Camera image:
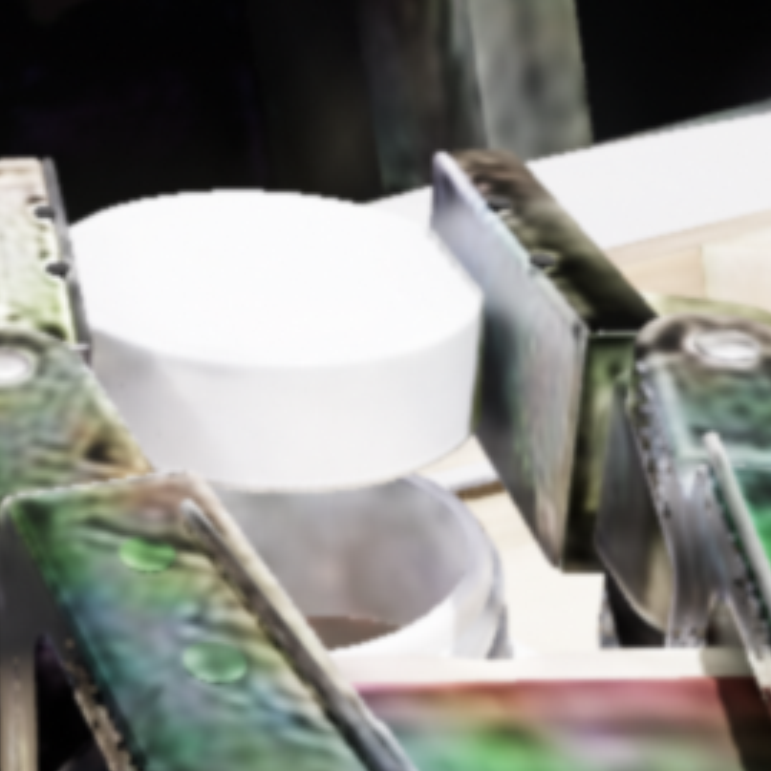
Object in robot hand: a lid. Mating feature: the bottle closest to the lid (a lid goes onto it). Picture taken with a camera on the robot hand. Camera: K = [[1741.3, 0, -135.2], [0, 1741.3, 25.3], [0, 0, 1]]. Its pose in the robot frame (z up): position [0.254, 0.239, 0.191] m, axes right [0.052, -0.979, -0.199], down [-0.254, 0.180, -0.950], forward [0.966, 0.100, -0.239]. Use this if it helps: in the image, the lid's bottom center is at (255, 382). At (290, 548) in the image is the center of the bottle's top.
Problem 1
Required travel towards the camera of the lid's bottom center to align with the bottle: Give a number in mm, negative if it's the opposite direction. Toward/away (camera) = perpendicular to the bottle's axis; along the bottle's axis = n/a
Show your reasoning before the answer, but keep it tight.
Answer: Bottom at (255, 382), bottle at (290, 548)
Gap along the axis ≈ 15.4 mm
Pushed straight on, it lands at (278, 529)
Its miss has a component of 19.8 px farther from the camera
Scale that way ≈ 5.94 px/mm
Offset = 19.8 / 5.94 = 3.3 mm
Answer: 3.3

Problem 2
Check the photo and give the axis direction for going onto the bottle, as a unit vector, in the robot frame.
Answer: [0.00, 0.00, -1.00]

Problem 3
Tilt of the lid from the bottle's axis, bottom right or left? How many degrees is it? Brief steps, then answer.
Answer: Bottom at (255, 382)
10 mm back along its center line: (256, 282)
If it were straight, that would be at (239, 284)
The difference has a component of 17.7 px right
At about 11.17 px/mm, that's 17.7 / 11.17 = 1.6 mm
Its tail end leans asin(1.6 / 10) = 9° that way, so its bottom points left
Answer: 9 degrees left

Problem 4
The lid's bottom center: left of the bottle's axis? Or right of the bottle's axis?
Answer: Left

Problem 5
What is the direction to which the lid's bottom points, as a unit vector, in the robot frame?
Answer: [0.01, 0.16, -0.99]

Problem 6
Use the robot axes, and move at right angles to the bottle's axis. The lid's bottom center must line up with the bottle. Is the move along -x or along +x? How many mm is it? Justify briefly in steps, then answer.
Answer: Move right ≈ 0.7 mm, along [-0.09, -1.00, 0.00]
Move farther from the camera ≈ -3.3 mm, along [1.00, -0.09, 0.00]
x: 0.7 × -0.09 + -3.3 × 1.0 = -3.4 mm
Answer: 3.4 mm -x

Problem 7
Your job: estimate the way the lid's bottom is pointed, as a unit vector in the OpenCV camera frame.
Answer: [0.04, 0.97, 0.26]

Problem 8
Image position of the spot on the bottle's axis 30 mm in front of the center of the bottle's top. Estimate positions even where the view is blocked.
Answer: (242, 251)
